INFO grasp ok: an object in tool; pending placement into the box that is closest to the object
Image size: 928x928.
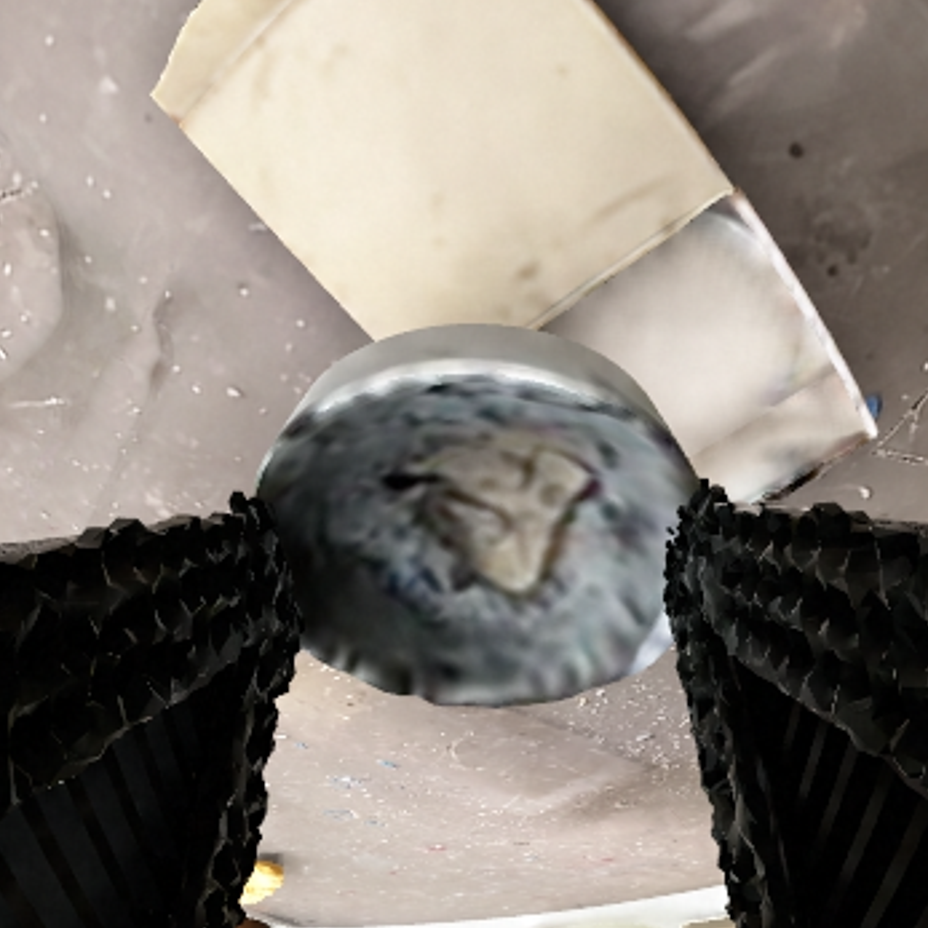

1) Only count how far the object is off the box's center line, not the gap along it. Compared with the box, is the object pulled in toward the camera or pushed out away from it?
Pulled in
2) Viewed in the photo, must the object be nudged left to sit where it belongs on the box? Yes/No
No
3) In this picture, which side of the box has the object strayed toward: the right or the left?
It has strayed toward the left.
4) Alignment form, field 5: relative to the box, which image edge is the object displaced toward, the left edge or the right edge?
Left edge
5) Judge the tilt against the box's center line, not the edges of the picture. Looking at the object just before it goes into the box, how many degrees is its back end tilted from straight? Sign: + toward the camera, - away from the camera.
+6°
